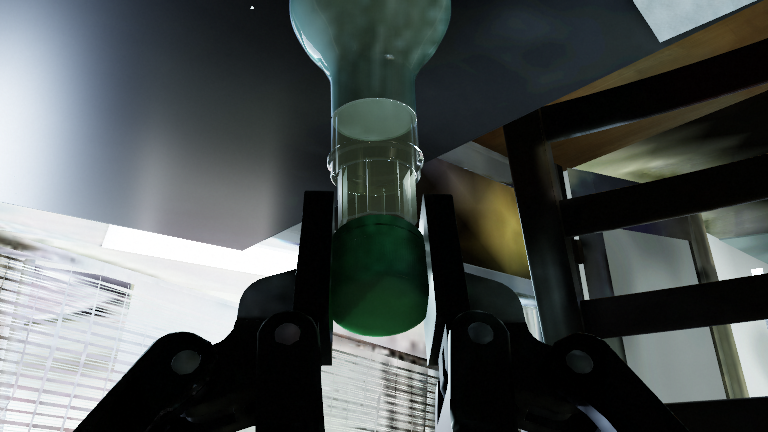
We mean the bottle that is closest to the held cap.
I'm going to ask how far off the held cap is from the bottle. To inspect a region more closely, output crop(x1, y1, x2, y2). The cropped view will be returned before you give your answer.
crop(300, 190, 460, 350)
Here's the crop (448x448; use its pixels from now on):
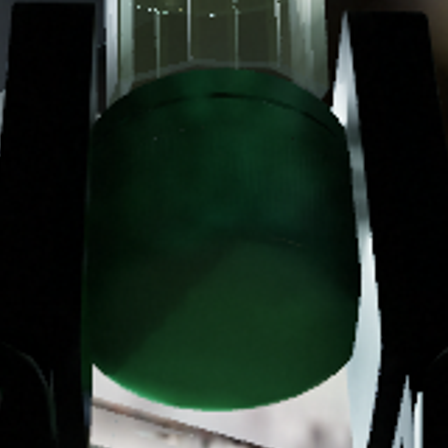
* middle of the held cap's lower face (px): (216, 168)
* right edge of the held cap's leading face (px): (354, 163)
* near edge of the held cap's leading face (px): (213, 66)
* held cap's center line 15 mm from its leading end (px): (221, 296)
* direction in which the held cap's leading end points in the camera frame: [-0.03, -0.68, 0.73]
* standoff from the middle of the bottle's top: 6.4 mm
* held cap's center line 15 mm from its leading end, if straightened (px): (221, 331)
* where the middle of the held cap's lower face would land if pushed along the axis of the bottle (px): (214, 101)
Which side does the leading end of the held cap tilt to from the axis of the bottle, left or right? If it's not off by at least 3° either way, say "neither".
neither
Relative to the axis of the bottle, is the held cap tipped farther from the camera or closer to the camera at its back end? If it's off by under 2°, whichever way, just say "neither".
closer
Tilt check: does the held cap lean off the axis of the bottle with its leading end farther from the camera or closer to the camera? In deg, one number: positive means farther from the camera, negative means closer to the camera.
26
